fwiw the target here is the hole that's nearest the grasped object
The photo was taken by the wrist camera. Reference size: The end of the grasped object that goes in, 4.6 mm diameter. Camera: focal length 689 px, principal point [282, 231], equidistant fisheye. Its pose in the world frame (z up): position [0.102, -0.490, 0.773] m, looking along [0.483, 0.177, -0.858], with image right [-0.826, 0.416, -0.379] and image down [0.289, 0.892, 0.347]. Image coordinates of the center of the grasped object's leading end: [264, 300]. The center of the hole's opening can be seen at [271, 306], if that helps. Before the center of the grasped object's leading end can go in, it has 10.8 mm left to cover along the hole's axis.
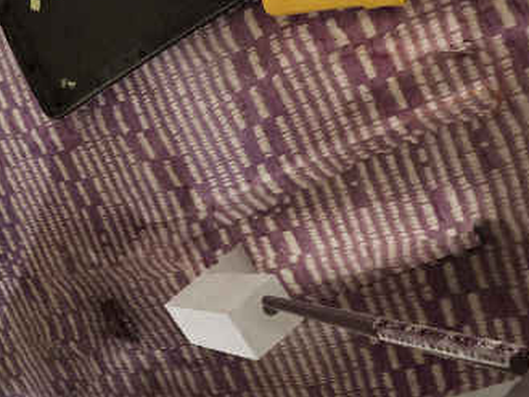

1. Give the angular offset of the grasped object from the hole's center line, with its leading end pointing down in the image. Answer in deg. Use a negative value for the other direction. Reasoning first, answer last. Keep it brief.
Leading end at [264, 300]
50 mm back along its center line: [373, 326]
If it were straight, that would be at [364, 307]
The difference has a component of 18.5 px down in the image
At about 4.29 px/mm, that's 18.5 / 4.29 = 4.3 mm
Its rear end leans asin(4.3 / 50) = 5° that way, so its leading end points up in the image
So: -5

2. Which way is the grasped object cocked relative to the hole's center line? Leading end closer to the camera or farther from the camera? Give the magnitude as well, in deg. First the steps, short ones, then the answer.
If it were straight, the grasped object would be seen about 27° from end-on
It's seen about 32° from end-on
Its rear end leans 32 - 27 = 5° farther from the camera, so its leading end points closer to the camera
So: 5° closer

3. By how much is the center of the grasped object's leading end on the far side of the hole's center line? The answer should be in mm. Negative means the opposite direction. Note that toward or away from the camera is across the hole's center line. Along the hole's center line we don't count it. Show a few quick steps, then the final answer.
Leading end at [264, 300], hole at [271, 306]
Gap along the axis ≈ 10.8 mm
Pushed straight in, it lands at [248, 298]
Its miss has a component of 23.7 px closer to the camera
Scale that way ≈ 2.87 px/mm
Offset = 23.7 / 2.87 = 8.3 mm
So: -8.3

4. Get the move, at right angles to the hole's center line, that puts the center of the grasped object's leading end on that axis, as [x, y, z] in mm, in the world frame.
[-3.2, 6.0, -4.9]

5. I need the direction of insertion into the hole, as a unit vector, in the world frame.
[0.84, 0.00, -0.55]

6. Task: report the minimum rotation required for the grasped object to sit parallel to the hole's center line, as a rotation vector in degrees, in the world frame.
[3, 1, 5]

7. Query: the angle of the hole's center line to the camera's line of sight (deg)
28

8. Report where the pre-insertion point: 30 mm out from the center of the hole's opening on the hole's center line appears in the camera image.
[322, 311]

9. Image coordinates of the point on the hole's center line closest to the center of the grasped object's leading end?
[288, 307]
